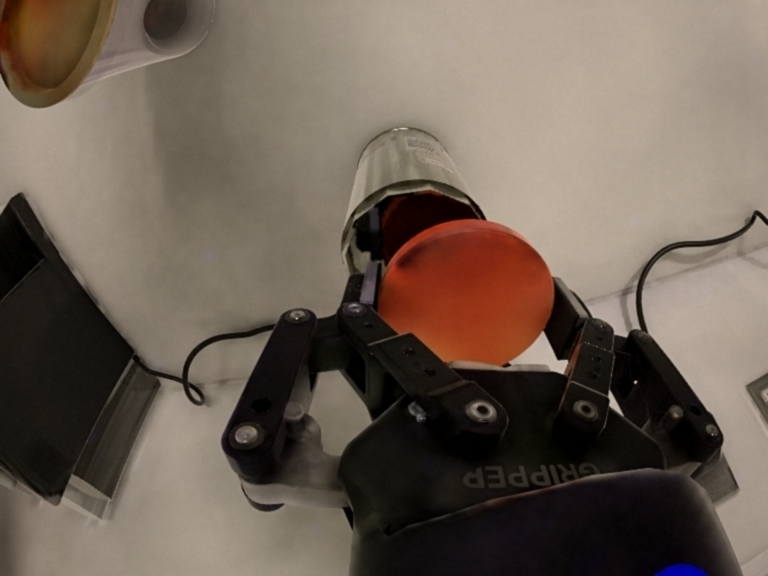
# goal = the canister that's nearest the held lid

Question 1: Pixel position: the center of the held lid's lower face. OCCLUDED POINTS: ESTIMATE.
(464, 299)
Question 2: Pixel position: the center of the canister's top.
(418, 261)
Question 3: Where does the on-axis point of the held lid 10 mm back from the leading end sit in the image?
(468, 313)
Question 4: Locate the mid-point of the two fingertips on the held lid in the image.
(460, 279)
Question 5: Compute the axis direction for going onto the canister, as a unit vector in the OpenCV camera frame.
[0.00, -0.59, 0.81]
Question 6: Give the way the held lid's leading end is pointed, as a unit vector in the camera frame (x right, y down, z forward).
[0.05, -0.55, 0.84]
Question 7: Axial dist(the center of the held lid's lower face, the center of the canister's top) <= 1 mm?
no
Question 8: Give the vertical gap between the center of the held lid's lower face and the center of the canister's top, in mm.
16.2 mm
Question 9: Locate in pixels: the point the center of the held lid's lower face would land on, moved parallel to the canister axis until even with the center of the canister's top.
(458, 278)
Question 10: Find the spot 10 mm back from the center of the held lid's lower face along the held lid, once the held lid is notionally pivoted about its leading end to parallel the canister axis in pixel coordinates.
(469, 314)
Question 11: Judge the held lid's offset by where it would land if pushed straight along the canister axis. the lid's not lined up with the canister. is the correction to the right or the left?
to the left
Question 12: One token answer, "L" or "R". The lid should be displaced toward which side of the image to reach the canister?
L
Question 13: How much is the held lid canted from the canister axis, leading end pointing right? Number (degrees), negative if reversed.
2
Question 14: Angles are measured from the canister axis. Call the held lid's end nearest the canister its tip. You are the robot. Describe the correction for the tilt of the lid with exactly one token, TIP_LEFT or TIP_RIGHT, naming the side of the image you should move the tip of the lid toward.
TIP_LEFT
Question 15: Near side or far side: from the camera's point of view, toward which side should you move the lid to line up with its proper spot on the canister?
Near side
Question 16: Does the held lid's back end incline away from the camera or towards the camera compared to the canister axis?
towards
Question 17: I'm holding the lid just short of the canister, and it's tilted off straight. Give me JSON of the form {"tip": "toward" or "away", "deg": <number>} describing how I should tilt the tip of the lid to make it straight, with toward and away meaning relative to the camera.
{"tip": "toward", "deg": 4}
